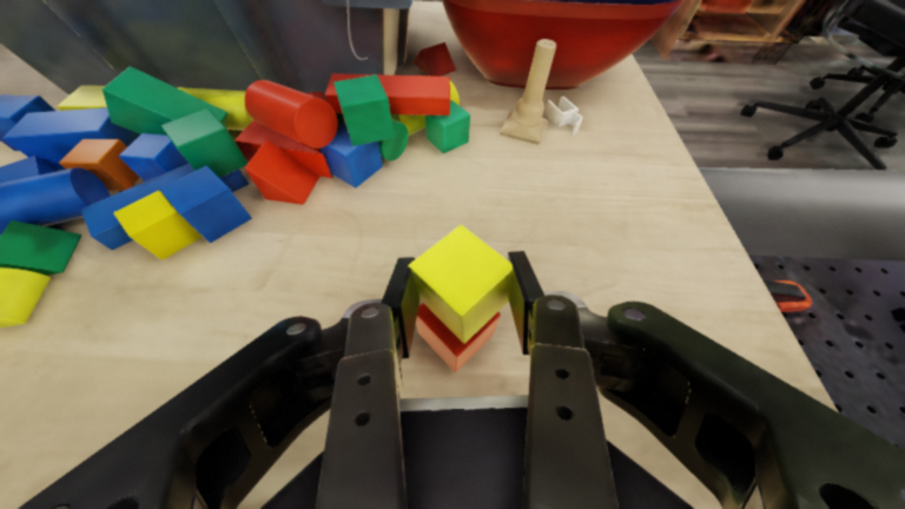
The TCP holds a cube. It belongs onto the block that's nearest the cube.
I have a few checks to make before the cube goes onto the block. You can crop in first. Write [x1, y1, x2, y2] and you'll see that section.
[390, 220, 550, 380]
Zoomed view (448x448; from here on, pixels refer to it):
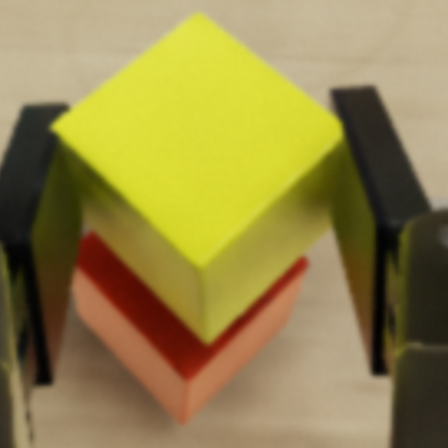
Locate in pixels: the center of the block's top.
(187, 256)
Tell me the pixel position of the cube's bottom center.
(206, 222)
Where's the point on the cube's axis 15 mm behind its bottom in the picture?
(202, 177)
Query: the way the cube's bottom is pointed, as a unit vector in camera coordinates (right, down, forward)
[0.07, 0.56, 0.83]
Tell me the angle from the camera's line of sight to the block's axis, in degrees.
24 degrees
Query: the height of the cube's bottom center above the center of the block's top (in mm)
8.1 mm
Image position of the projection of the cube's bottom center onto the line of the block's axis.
(189, 235)
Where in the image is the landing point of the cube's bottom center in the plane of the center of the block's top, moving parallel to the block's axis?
(204, 242)
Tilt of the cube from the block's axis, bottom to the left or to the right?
right
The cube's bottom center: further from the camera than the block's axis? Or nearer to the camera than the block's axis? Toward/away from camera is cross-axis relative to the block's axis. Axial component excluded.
further
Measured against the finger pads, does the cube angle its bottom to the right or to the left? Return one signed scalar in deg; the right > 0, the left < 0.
0
